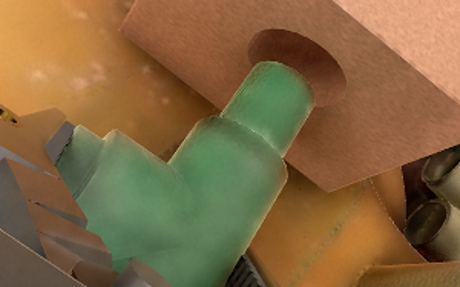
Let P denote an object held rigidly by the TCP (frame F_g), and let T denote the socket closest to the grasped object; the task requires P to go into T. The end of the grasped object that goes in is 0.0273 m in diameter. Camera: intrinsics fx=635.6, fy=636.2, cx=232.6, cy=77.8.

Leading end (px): (284, 86)
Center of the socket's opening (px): (295, 69)
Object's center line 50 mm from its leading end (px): (188, 236)
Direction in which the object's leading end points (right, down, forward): [0.49, -0.70, 0.51]
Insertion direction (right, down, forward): [0.48, -0.71, 0.51]
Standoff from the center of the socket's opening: 3.1 mm
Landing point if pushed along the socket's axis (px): (289, 78)
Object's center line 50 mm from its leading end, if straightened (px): (191, 237)
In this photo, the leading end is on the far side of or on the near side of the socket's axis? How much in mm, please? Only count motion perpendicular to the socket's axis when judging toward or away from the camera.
Far side, 5.2 mm
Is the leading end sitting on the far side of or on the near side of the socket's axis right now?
Far side
